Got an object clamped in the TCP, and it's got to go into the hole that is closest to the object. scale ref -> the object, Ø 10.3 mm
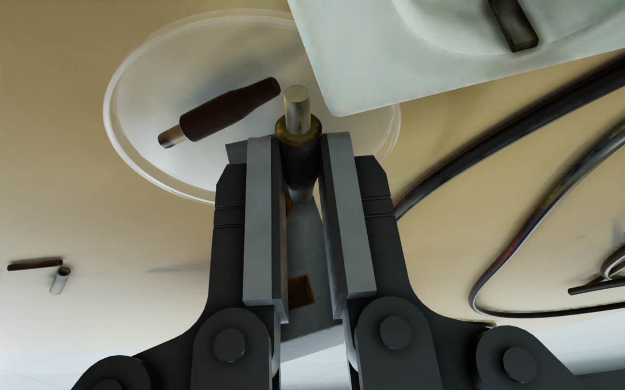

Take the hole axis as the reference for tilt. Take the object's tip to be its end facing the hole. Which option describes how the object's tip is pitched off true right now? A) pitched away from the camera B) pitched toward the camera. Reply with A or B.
B
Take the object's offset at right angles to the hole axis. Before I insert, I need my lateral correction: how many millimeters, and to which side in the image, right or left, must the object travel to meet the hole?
9 mm, left
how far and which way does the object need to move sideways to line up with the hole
9 mm left
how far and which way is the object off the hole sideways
9 mm right
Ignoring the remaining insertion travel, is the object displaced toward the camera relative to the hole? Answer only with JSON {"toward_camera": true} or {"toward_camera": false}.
{"toward_camera": true}
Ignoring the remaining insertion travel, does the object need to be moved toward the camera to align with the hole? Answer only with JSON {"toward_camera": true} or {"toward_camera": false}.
{"toward_camera": false}
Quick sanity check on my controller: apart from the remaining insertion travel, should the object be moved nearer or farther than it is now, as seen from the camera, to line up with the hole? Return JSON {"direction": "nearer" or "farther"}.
{"direction": "farther"}
